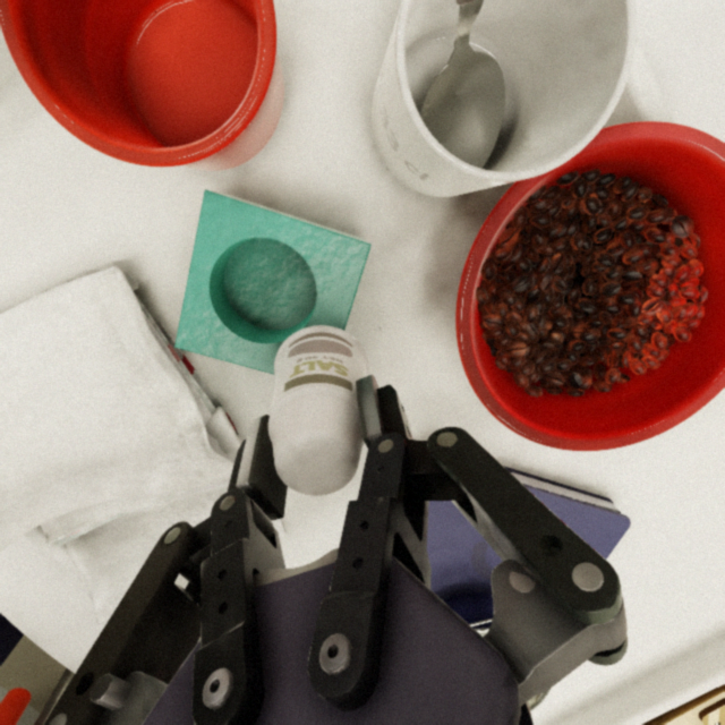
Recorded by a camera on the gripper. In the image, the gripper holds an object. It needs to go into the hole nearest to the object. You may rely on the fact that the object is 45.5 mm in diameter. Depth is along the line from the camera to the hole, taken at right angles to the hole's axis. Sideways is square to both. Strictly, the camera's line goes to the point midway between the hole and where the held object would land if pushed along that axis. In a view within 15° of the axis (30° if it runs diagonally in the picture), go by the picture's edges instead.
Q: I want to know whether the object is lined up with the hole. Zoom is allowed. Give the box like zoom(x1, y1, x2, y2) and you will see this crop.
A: zoom(150, 180, 490, 520)
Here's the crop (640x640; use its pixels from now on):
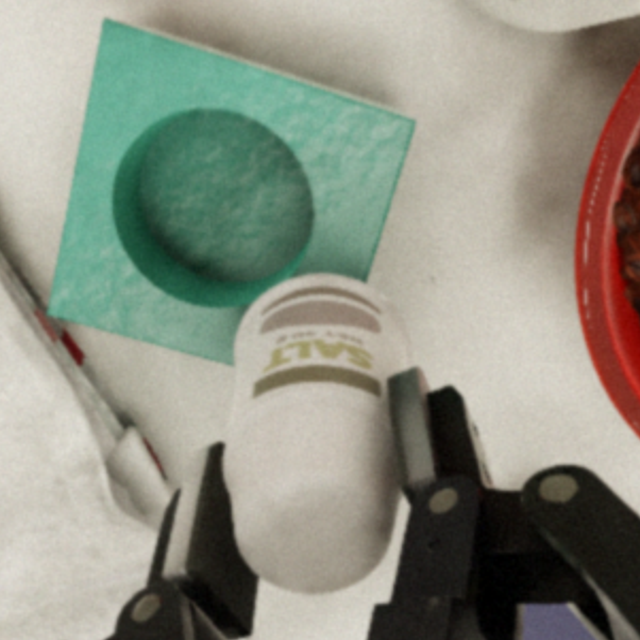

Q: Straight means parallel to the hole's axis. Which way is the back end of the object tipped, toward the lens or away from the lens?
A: Away from the lens

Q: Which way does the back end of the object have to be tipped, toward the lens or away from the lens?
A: Toward the lens

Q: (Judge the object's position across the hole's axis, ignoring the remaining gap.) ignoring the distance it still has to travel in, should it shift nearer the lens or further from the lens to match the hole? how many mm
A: nearer the lens, 20.4 mm

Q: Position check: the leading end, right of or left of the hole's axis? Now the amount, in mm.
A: right, 39.8 mm

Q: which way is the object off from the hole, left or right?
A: right

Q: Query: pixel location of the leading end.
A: (324, 354)

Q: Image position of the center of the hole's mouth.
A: (213, 211)

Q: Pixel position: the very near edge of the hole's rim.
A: (250, 117)

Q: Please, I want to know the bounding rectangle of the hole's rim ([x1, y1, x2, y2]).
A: [112, 107, 314, 308]

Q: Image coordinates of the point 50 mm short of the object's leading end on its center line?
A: (317, 472)

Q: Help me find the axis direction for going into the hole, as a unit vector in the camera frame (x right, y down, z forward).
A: [-0.05, -0.32, 0.95]

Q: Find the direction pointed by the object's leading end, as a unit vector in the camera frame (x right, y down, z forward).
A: [-0.06, -0.47, 0.88]

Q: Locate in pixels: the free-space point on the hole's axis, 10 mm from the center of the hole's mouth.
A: (207, 218)

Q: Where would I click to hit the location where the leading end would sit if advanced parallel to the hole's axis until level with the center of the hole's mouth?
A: (325, 340)
